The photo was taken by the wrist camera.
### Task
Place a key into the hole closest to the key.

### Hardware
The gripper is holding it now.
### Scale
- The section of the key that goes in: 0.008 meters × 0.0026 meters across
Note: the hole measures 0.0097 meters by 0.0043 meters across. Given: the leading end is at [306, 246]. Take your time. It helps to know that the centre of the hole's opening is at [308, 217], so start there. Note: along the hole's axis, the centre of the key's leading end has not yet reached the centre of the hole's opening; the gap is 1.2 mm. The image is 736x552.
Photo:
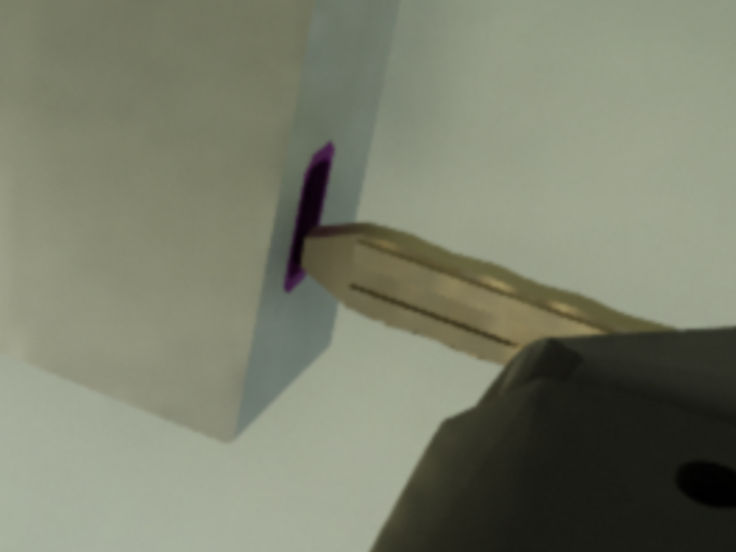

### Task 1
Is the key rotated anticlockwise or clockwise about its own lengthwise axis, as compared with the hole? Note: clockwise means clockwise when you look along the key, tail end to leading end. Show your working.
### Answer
Across its leading end, its midline runs from [302, 269] to [309, 224]
Matched to the hole, that would run from [300, 272] to [312, 221]
So it's rolled about 12° anticlockwise
Answer: anticlockwise

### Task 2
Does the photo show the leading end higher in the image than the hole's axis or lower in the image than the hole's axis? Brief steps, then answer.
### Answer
Leading end at [306, 246], hole at [308, 217]
Gap along the axis ≈ 1.2 mm
Pushed straight in, it lands at [291, 241]
Its miss has a component of 28.1 px toward the bottom of the picture
Scale that way ≈ 13.32 px/mm
Offset = 28.1 / 13.32 = 2.1 mm
Answer: lower

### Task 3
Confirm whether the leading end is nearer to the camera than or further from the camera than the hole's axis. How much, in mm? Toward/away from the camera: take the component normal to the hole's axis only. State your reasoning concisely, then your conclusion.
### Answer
Leading end at [306, 246], hole at [308, 217]
Gap along the axis ≈ 1.2 mm
Pushed straight in, it lands at [291, 241]
Its miss has a component of 7.8 px nearer to the camera
Scale that way ≈ 4.02 px/mm
Offset = 7.8 / 4.02 = 1.9 mm
Answer: nearer, 1.9 mm

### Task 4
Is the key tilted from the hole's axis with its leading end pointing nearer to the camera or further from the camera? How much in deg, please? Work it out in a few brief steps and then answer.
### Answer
Leading end at [306, 246]
10 mm back along its center line: [430, 292]
If it were straight, that would be at [428, 292]
The difference has a component of 2.5 px further from the camera
At about 3.35 px/mm, that's 2.5 / 3.35 = 0.7 mm
Its tail end leans asin(0.7 / 10) = 4° that way, so its leading end points nearer to the camera
Answer: nearer, 4°

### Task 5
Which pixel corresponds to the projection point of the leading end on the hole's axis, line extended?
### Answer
[323, 223]
